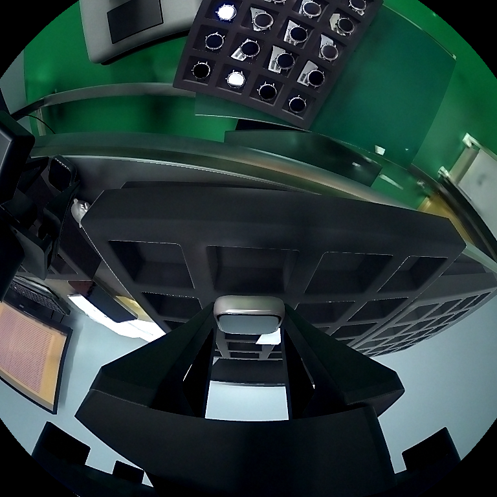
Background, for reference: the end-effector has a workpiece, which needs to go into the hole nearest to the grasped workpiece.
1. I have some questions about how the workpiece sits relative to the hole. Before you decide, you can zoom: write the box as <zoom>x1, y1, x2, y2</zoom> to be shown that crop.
<zoom>150, 140, 380, 370</zoom>
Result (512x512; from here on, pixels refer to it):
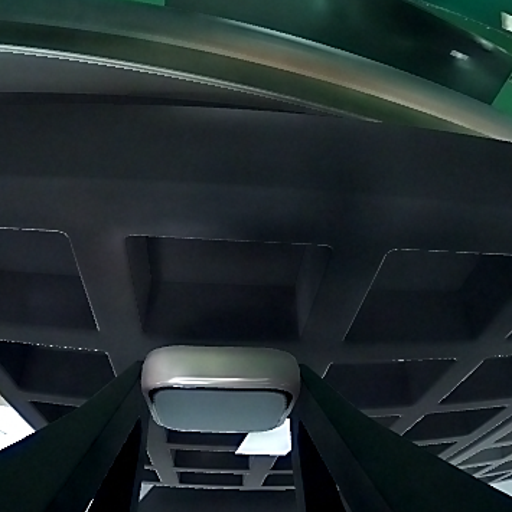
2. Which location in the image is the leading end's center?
(220, 373)
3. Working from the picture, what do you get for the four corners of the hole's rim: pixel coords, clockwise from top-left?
(121, 235), (336, 246), (300, 344), (141, 336)
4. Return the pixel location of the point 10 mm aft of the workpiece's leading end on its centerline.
(219, 409)
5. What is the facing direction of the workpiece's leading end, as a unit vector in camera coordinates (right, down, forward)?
[0.02, -0.79, 0.61]
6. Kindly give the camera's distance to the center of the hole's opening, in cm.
15.2 cm
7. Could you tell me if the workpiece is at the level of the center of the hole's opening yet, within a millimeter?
No
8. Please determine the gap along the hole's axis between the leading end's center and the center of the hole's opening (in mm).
33.4 mm
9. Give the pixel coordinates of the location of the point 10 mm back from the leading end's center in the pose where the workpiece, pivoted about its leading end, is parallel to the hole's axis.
(219, 408)
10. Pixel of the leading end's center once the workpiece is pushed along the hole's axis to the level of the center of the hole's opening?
(223, 272)
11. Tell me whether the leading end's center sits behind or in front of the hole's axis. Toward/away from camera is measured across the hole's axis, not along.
In front
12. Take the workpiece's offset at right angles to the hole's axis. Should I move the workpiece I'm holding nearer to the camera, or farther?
I should move it farther.
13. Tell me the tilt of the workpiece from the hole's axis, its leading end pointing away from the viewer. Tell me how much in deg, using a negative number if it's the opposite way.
-3
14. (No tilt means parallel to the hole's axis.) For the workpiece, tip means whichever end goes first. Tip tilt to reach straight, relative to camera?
3° away from the camera.
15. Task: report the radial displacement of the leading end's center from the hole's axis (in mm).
14.8 mm
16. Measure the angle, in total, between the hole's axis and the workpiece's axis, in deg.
4 deg
